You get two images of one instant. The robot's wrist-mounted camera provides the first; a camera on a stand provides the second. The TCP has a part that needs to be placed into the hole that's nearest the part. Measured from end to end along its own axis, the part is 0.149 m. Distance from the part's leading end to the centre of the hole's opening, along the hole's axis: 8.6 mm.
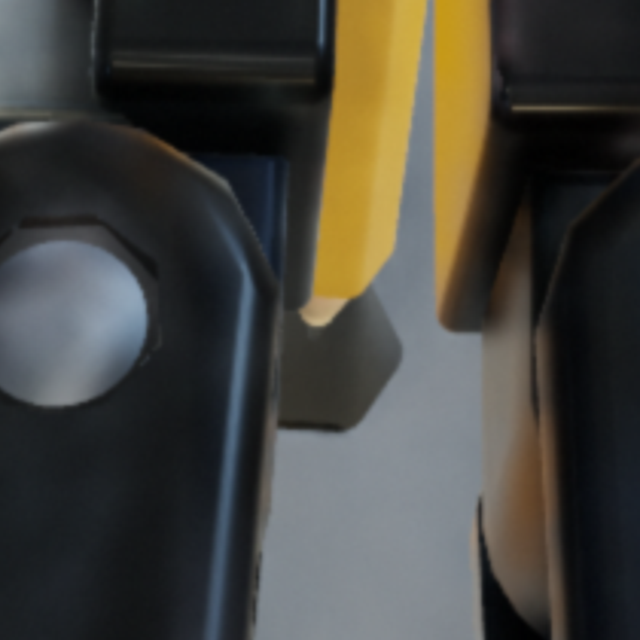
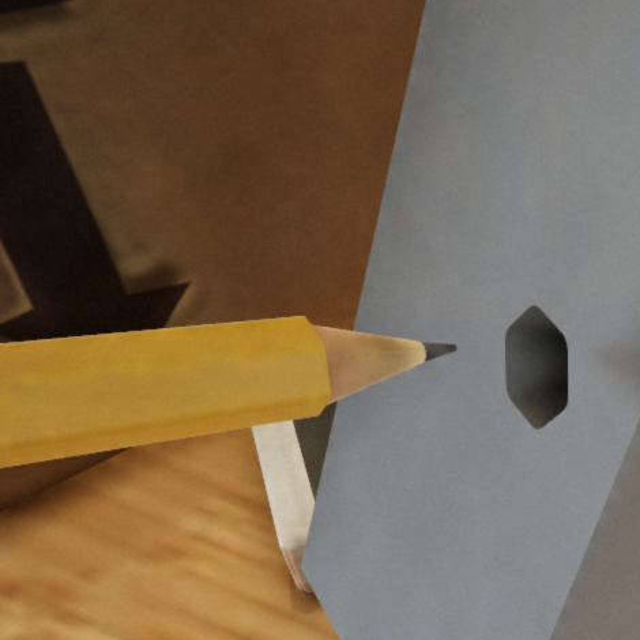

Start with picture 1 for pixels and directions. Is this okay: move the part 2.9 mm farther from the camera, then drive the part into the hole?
Not yet. Swing the part's back end 4° closer to the camera, pivoting on its leading end. Then make that move, and guide it straight in.
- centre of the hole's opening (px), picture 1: [310, 347]
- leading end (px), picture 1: [315, 337]
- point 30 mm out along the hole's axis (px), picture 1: [331, 130]
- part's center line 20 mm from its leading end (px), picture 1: [331, 167]
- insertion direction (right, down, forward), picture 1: [-0.13, 0.57, 0.81]
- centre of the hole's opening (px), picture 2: [535, 367]
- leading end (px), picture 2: [456, 347]
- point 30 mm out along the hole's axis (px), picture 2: [162, 400]
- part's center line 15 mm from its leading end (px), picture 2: [265, 371]
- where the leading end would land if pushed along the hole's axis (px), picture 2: [542, 342]
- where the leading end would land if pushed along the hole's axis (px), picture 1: [309, 391]
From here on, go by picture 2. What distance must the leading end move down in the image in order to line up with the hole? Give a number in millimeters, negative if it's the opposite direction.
+2.4
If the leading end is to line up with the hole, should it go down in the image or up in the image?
down
